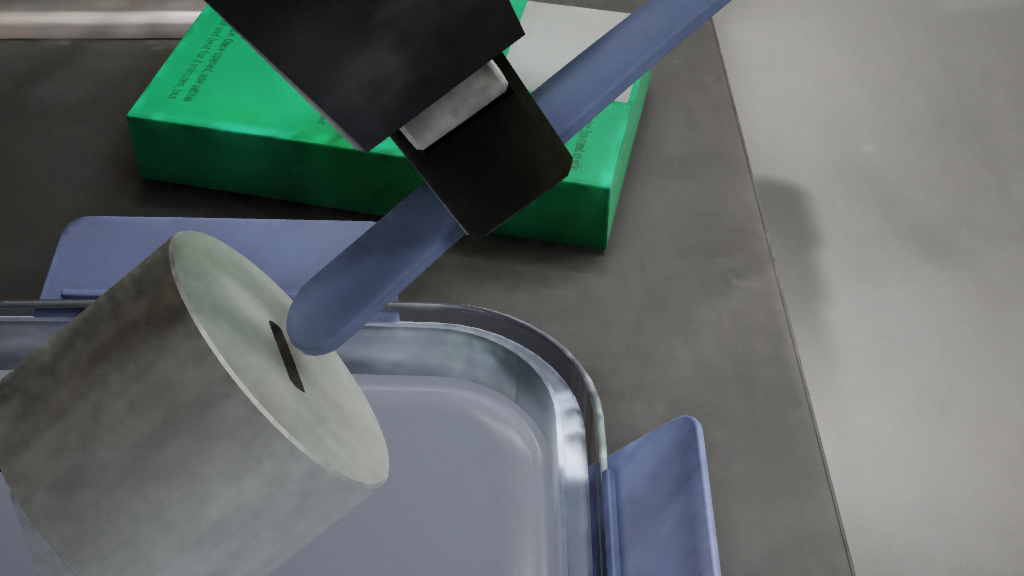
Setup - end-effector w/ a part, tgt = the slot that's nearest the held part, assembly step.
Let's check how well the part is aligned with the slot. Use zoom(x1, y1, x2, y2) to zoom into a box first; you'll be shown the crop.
zoom(200, 160, 470, 430)
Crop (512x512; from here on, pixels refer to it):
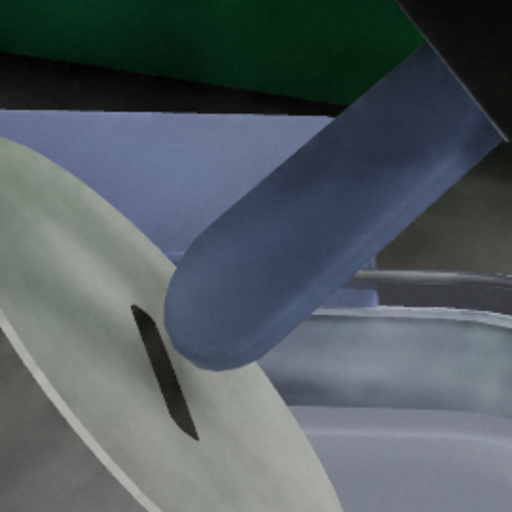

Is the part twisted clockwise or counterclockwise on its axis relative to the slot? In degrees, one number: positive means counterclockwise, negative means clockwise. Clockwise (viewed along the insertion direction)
-1.3

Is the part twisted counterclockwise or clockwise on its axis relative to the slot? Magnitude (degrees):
Clockwise, 1.3 degrees

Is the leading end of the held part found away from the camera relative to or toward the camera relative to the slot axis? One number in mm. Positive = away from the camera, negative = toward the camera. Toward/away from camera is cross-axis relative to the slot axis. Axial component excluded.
-1.0

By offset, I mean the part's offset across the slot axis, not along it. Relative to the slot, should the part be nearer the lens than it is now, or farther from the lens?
Farther

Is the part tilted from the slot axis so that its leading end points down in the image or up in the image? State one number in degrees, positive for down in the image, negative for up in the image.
1.2

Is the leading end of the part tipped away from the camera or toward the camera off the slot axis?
Toward

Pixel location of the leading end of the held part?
(174, 343)

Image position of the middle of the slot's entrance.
(163, 370)

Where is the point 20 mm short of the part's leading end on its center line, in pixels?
(340, 203)

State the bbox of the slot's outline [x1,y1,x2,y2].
[126, 297, 202, 445]

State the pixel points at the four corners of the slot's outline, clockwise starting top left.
(126, 297), (154, 319), (202, 445), (173, 424)

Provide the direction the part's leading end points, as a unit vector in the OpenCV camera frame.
[-0.76, 0.64, 0.08]

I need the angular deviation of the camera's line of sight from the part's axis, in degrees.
77.1 degrees

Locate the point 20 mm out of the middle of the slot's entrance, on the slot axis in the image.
(329, 235)

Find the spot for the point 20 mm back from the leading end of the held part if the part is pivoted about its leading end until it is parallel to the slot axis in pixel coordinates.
(341, 208)

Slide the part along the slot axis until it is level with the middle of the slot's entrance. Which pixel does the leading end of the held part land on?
(152, 361)

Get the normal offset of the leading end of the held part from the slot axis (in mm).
1.6 mm
